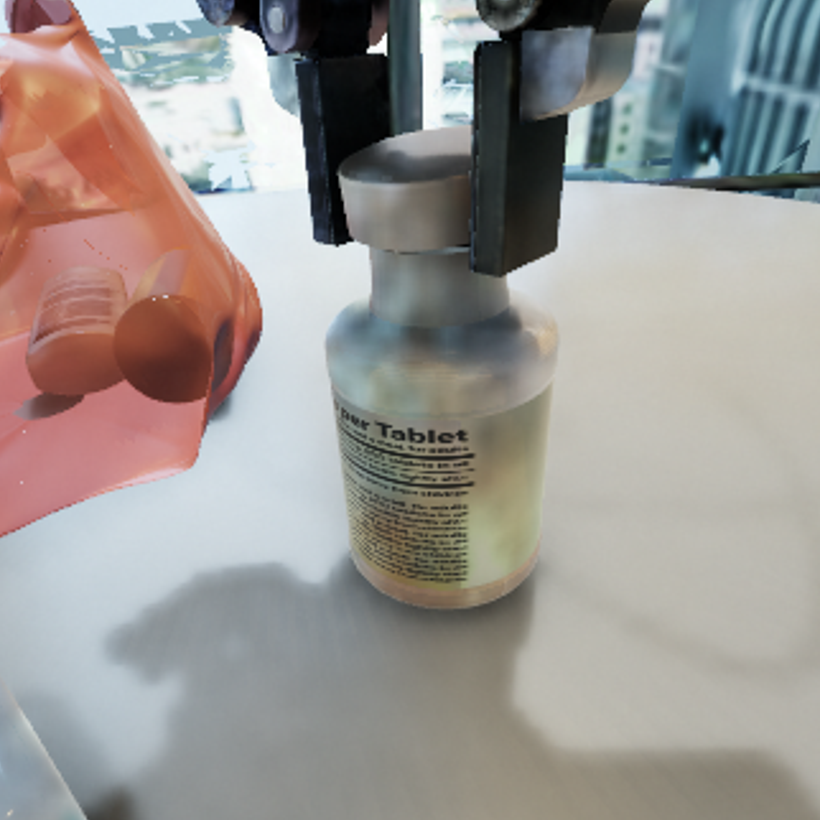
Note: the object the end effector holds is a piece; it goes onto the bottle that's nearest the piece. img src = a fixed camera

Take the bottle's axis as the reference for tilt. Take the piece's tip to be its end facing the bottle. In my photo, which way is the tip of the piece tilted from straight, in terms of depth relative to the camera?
Away from the camera
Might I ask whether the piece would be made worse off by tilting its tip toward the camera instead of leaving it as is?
No
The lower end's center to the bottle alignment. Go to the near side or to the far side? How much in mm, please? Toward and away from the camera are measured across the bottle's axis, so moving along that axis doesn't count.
Far side, 0.5 mm
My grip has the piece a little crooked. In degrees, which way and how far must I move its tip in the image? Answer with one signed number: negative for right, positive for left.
5°
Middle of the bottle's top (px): (437, 234)
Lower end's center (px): (437, 213)
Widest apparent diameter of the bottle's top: 141 px
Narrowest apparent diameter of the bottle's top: 36 px
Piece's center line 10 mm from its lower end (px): (432, 165)
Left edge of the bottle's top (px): (367, 238)
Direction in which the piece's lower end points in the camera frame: [0.16, 0.77, 0.61]
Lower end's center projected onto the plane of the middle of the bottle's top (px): (438, 235)
